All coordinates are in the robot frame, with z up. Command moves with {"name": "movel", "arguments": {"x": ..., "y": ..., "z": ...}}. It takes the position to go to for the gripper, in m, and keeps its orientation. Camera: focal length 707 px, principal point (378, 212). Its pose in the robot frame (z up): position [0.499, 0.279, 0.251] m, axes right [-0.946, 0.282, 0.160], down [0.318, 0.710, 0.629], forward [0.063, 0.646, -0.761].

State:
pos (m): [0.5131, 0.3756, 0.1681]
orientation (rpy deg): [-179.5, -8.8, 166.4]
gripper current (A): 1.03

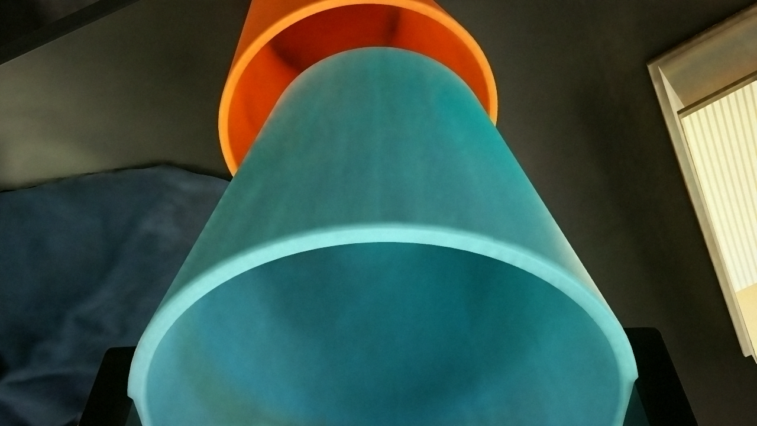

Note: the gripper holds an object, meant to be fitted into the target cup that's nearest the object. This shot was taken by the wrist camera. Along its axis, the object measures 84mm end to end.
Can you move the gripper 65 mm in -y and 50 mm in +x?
{"name": "movel", "arguments": {"x": 0.5631, "y": 0.3106, "z": 0.1681}}
